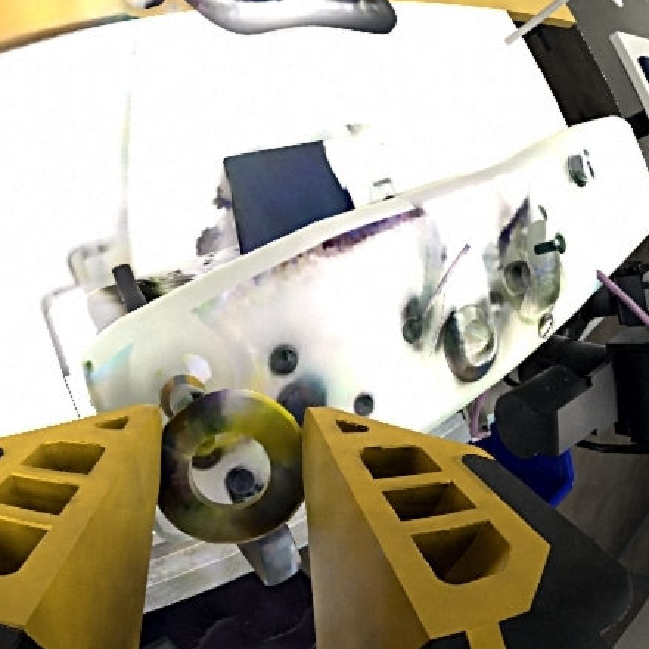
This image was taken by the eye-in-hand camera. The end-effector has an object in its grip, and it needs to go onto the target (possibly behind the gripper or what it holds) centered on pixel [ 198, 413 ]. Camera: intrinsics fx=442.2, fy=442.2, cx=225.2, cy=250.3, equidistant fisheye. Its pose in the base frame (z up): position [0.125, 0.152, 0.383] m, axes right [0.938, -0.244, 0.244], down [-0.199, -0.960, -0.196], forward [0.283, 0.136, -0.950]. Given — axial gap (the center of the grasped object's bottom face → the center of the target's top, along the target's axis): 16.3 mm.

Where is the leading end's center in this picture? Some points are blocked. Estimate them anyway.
(228, 466)
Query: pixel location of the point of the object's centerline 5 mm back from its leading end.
(228, 471)
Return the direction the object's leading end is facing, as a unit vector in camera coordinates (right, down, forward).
[0.03, 0.26, 0.97]
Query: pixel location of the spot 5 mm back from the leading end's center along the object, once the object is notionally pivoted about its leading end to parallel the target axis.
(234, 472)
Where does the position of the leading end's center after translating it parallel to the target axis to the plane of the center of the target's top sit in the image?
(213, 450)
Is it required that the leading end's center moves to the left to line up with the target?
yes
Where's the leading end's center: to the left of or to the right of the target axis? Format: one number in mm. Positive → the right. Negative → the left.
4
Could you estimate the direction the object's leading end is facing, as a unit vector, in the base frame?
[0.25, -0.12, -0.96]
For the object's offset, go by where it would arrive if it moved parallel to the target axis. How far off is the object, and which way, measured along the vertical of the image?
10 mm toward the bottom
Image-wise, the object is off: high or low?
Low
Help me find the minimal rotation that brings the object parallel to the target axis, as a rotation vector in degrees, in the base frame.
[7, 14, 0]
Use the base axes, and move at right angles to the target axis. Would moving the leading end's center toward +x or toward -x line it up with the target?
-x
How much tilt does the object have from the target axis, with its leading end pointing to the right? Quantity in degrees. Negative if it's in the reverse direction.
16
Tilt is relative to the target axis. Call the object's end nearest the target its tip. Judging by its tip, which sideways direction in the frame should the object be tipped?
Left
